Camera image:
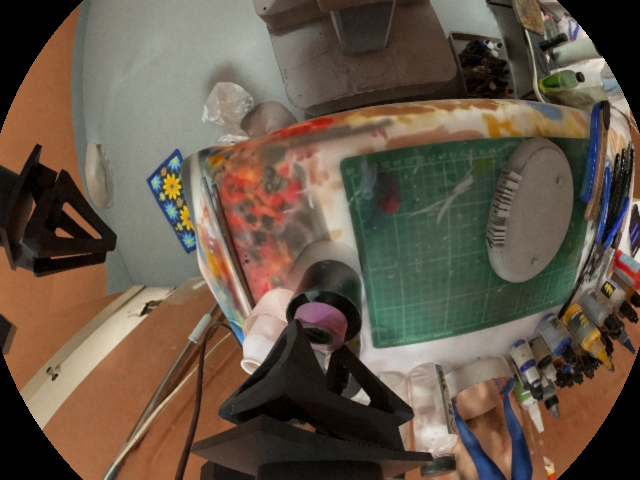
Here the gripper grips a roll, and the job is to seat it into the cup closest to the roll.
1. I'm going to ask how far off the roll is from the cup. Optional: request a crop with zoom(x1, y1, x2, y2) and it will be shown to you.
zoom(260, 230, 400, 370)
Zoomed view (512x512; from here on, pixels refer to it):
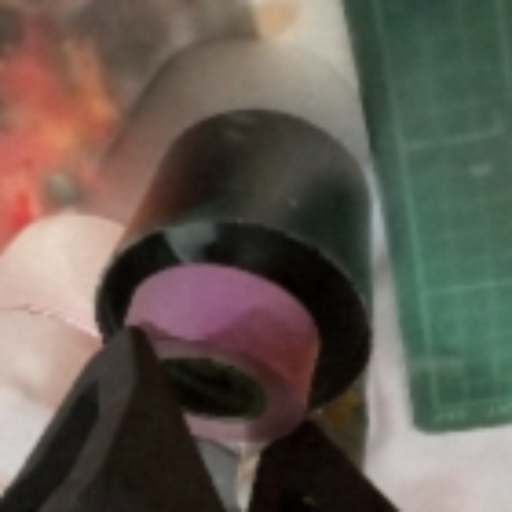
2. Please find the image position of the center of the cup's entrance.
(230, 332)
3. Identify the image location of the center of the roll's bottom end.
(225, 324)
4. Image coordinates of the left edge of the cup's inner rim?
(98, 299)
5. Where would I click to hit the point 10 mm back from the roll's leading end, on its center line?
(214, 362)
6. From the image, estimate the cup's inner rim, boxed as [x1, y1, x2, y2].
[98, 222, 368, 422]
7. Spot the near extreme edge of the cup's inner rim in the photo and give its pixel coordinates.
(257, 226)
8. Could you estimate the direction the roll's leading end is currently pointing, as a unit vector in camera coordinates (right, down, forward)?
[0.23, -0.58, 0.78]
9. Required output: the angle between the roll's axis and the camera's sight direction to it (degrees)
57
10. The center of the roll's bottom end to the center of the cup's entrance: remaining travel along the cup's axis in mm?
6.1 mm
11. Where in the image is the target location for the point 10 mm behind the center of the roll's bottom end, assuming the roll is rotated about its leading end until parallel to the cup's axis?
(217, 356)
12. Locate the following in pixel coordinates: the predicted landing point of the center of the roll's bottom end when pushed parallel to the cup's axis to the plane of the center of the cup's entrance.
(230, 306)
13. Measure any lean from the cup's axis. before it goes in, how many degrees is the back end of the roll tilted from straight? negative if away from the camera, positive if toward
-13°
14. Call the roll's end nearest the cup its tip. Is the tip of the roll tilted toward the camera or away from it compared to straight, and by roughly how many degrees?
Toward the camera, 13°
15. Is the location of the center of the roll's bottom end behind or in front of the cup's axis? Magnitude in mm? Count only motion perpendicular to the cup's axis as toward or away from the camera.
7.9 mm in front
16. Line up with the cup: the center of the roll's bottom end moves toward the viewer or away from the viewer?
away
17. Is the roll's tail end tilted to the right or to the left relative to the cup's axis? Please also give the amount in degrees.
2° left
